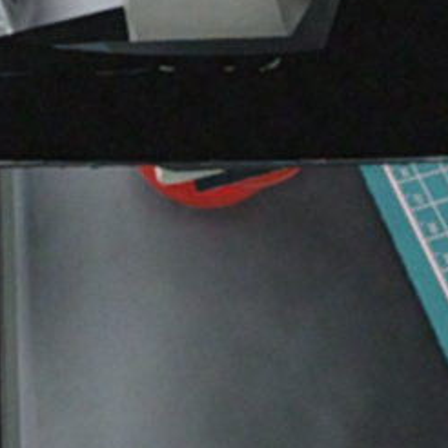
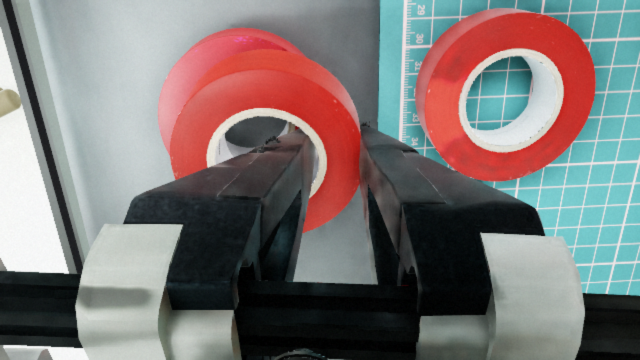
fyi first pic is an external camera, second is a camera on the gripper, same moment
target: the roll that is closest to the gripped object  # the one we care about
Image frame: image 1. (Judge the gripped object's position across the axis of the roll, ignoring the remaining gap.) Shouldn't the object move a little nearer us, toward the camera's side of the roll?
Yes
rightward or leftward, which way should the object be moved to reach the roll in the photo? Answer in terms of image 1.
leftward
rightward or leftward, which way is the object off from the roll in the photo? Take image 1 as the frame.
rightward
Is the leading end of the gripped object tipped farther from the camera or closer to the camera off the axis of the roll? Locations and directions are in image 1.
Farther
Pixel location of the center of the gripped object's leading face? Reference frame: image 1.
(238, 96)
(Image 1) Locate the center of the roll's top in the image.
(207, 109)
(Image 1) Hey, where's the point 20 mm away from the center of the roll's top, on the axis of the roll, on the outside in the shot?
(207, 81)
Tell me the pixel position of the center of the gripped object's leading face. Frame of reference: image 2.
(272, 135)
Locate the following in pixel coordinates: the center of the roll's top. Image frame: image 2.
(243, 123)
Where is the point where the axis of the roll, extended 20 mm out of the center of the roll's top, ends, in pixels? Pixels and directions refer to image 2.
(238, 143)
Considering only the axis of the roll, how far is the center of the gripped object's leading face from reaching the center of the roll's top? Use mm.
8 mm
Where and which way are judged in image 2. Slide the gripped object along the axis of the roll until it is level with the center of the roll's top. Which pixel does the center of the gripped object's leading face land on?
(273, 127)
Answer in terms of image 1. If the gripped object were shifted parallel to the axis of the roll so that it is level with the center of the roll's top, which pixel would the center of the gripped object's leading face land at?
(236, 107)
